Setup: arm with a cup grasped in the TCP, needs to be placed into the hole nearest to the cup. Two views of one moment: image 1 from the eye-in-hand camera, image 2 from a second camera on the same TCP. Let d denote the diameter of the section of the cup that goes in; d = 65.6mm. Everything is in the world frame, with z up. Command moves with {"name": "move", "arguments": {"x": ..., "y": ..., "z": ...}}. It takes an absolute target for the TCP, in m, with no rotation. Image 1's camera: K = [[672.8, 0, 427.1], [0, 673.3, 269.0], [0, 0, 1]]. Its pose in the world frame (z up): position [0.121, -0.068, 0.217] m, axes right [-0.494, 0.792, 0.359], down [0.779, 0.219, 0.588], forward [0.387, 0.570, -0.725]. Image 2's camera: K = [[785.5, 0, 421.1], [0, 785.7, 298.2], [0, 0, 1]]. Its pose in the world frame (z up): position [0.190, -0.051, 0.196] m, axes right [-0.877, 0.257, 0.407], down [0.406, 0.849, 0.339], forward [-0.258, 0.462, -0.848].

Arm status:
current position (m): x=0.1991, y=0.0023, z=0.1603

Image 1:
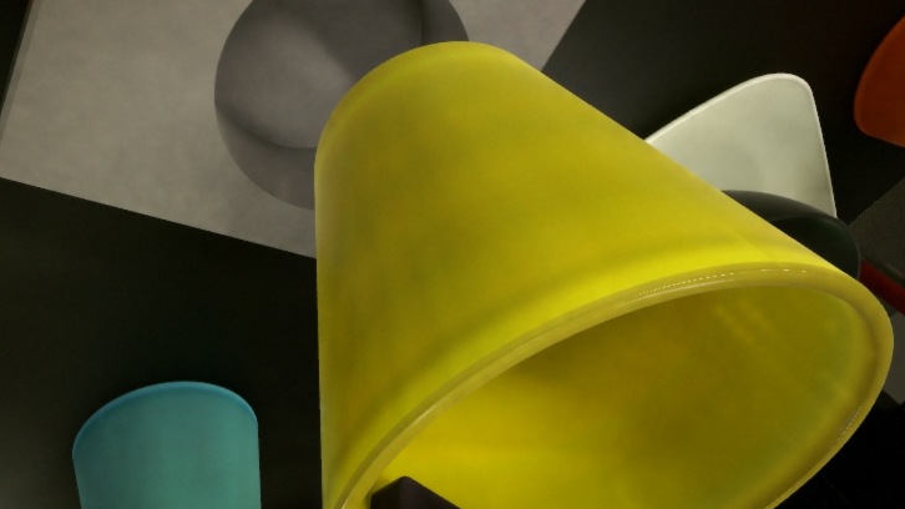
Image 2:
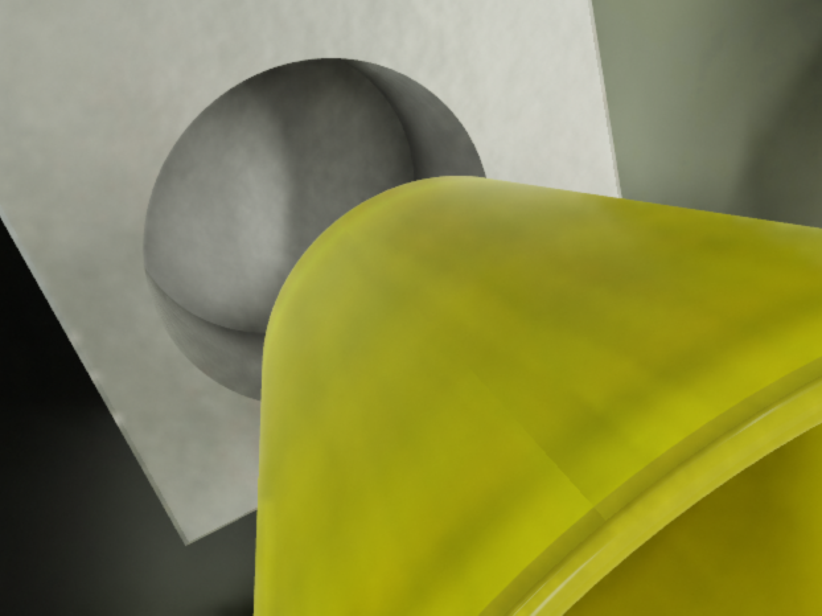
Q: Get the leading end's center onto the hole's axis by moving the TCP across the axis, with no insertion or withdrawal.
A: {"name": "move", "arguments": {"x": 0.2028, "y": -0.0070, "z": 0.1603}}
